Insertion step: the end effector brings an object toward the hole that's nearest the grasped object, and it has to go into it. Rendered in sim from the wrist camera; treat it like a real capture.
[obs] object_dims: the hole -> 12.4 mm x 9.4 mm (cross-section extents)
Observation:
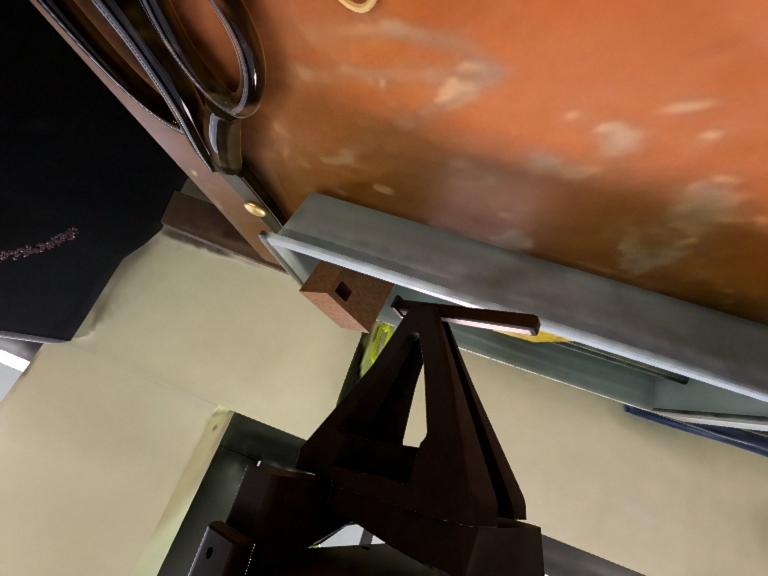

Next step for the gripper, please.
Swing the object's back end 2° further from the camera, pivoting on its leading end. Shift the object 6 mm toward the top of the picture and 7 mm further from the camera. Then guide it straight in.
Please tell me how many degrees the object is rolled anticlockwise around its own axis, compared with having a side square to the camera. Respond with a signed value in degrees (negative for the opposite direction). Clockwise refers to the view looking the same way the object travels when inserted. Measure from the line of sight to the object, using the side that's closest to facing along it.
-29
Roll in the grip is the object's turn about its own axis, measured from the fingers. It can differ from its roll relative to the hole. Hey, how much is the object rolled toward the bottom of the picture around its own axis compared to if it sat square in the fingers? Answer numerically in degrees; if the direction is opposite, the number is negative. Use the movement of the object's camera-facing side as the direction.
-6
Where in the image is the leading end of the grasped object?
(397, 306)
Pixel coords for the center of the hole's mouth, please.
(343, 291)
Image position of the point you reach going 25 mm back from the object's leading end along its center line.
(437, 311)
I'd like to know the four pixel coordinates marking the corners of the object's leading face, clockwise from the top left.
(395, 294), (406, 306), (399, 318), (388, 306)
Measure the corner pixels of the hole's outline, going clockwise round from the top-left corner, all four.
(341, 280), (352, 291), (345, 302), (334, 291)
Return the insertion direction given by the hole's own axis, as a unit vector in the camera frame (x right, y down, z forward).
[-0.73, -0.03, 0.68]
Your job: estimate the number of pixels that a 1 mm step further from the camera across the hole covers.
1.2
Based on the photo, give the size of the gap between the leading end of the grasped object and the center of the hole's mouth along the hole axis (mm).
55
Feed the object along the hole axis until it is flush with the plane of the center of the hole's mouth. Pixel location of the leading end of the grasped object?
(334, 300)
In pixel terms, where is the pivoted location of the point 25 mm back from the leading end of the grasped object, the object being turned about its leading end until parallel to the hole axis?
(438, 310)
